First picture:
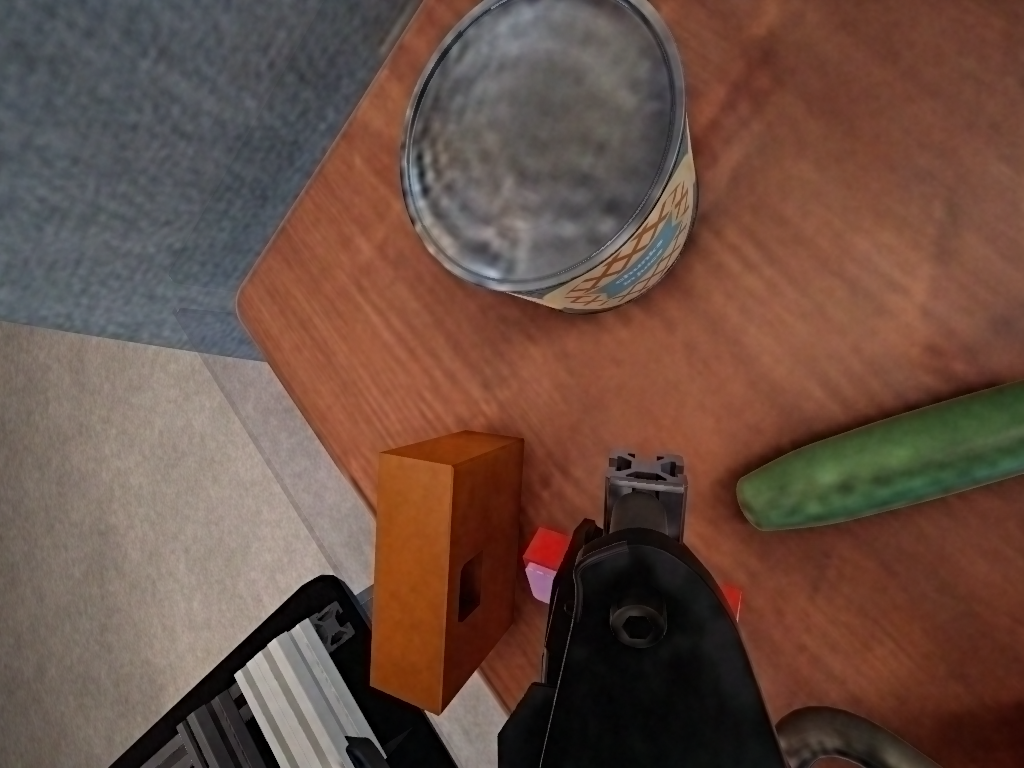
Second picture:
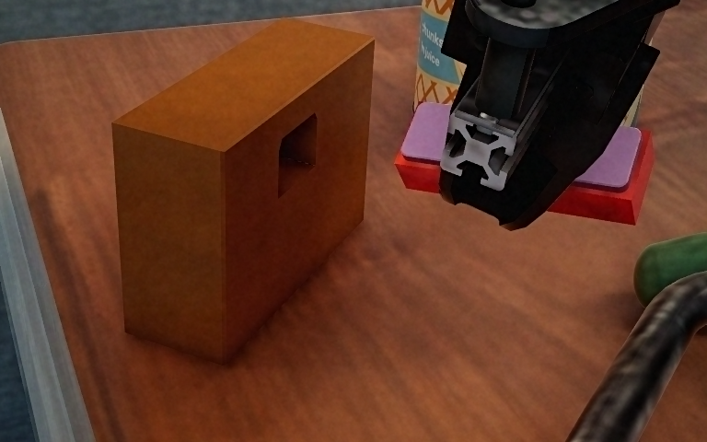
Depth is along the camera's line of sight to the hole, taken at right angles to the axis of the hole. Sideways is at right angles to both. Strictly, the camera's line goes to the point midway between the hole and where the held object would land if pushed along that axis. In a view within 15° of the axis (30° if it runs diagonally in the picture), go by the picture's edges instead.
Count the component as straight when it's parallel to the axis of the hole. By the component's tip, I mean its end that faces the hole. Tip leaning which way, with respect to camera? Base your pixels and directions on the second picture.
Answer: Away from the camera.

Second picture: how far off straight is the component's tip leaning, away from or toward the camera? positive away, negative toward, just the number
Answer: +5°

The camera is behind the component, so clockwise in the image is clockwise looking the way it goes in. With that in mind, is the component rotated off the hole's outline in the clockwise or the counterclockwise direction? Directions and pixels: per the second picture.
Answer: It's rotated off in the counterclockwise direction.

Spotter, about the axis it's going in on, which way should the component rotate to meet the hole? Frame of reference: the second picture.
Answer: Clockwise

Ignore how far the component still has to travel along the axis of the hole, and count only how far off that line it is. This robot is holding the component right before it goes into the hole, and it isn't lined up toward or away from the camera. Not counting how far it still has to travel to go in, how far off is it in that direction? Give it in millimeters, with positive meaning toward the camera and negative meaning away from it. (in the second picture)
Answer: -10 mm

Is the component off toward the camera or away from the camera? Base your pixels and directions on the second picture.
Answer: away from the camera

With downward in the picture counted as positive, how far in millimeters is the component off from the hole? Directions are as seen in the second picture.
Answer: -8 mm

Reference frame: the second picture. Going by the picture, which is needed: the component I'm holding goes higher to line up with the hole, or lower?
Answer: lower

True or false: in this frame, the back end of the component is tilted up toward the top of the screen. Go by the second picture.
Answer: True
